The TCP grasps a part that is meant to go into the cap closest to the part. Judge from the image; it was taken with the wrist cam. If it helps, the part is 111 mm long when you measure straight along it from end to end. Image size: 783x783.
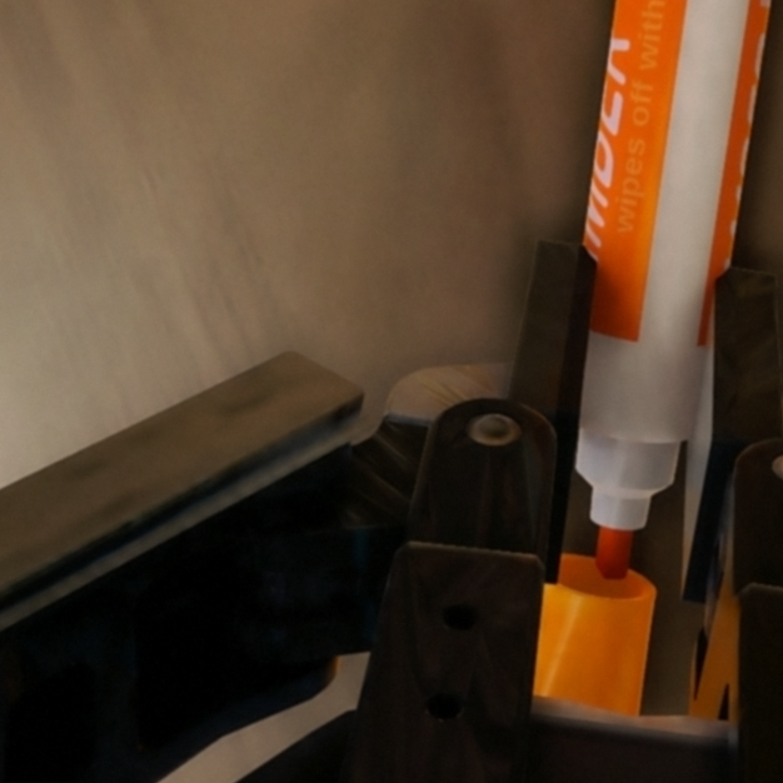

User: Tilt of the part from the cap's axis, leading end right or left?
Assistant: Right
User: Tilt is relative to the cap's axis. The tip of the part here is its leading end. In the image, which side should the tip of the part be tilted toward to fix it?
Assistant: Left
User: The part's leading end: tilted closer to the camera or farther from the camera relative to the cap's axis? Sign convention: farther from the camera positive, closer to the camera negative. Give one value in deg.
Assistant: +2.9
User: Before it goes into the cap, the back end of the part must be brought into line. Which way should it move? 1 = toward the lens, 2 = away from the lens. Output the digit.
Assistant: 2
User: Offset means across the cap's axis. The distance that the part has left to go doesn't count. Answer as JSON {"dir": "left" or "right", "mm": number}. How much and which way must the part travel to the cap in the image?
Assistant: {"dir": "left", "mm": 1.8}
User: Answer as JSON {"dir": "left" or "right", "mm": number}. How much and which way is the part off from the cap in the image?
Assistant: {"dir": "right", "mm": 1.8}
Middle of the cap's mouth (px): (594, 576)
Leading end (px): (610, 574)
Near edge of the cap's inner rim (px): (590, 592)
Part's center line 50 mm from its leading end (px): (668, 172)
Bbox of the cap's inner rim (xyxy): [543, 557, 645, 596]
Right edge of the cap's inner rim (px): (645, 589)
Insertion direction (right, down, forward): [-0.23, 0.96, 0.15]
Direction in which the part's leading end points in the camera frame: [-0.14, 0.97, 0.19]
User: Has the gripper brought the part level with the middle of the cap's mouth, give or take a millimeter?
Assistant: Yes
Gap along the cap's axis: 0.6 mm
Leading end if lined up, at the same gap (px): (595, 572)
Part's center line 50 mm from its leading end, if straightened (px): (706, 178)
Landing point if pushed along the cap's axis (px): (609, 578)
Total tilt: 5.9°
